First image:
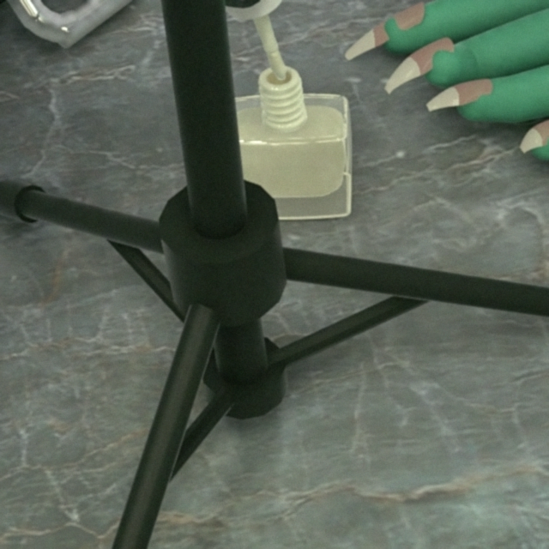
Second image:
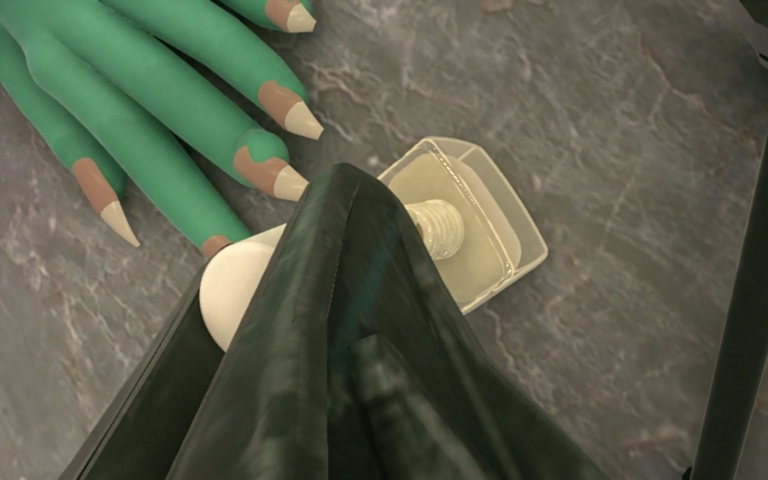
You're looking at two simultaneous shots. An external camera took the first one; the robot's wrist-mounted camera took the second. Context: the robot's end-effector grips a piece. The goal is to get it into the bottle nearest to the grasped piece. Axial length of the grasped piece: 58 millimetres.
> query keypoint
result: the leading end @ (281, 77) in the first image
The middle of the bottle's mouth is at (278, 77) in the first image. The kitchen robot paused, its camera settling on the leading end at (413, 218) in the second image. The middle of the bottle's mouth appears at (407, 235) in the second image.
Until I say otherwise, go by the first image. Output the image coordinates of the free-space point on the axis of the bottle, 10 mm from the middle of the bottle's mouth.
(275, 49)
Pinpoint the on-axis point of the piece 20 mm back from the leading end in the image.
(262, 21)
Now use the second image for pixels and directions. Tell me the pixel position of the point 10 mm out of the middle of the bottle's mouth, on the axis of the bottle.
(384, 238)
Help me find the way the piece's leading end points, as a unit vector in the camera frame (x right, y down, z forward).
[0.36, -0.21, 0.91]
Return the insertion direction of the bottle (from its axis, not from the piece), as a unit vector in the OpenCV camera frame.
[0.45, -0.07, 0.89]
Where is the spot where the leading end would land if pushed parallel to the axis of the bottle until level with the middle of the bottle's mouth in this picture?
(421, 217)
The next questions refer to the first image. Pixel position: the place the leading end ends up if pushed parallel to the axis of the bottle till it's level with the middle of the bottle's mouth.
(282, 87)
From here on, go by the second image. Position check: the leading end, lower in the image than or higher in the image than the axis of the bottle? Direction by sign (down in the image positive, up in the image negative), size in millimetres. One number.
-3
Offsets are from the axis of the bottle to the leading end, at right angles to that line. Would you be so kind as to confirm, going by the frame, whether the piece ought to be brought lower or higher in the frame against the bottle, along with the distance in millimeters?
Lower, 3 mm
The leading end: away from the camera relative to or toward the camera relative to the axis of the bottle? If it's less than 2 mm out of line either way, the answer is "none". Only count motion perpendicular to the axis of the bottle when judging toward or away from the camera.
toward
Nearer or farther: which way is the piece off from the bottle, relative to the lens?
Nearer
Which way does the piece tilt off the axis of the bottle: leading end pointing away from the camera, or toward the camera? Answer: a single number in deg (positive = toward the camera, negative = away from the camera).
-5
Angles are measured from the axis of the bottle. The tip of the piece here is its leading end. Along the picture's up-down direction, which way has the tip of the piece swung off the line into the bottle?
Upward
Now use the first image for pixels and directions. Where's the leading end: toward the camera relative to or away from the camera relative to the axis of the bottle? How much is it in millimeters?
toward, 4 mm
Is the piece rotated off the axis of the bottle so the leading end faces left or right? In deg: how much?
right, 10 degrees
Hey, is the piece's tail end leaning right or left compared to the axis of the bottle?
left
